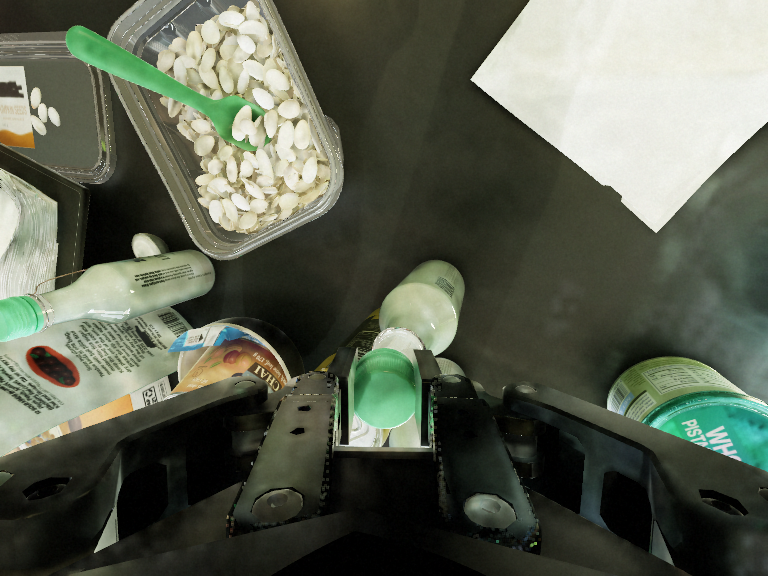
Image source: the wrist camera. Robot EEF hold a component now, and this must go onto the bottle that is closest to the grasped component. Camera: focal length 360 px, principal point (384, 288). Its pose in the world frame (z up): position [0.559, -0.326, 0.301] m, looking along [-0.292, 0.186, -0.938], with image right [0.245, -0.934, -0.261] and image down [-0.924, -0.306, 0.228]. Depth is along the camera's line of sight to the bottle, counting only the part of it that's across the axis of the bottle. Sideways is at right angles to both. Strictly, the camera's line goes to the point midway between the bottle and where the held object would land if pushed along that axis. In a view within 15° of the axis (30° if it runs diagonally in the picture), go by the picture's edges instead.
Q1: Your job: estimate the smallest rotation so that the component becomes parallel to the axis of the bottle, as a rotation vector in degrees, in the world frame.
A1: [-14, -2, 0]
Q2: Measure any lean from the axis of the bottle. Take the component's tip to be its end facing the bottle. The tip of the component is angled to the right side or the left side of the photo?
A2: It is angled to the left side.
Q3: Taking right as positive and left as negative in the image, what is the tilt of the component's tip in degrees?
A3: -13.4°
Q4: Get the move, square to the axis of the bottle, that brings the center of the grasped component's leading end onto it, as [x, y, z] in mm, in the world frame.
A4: [-1.6, -0.4, 0.0]
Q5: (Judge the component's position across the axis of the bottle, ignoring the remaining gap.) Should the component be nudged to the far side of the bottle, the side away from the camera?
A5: Yes
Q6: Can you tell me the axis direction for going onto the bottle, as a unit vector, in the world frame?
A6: [0.00, 0.00, -1.00]
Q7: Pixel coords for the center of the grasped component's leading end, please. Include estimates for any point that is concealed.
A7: (384, 375)
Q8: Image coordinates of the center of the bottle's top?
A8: (390, 369)
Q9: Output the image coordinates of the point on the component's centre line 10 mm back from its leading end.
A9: (384, 388)
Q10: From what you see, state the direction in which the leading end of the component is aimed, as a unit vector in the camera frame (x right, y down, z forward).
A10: [0.01, -0.26, 0.97]
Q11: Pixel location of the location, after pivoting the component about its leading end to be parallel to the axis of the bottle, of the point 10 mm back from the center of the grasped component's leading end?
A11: (378, 387)
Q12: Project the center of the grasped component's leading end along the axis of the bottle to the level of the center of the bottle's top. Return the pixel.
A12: (390, 365)
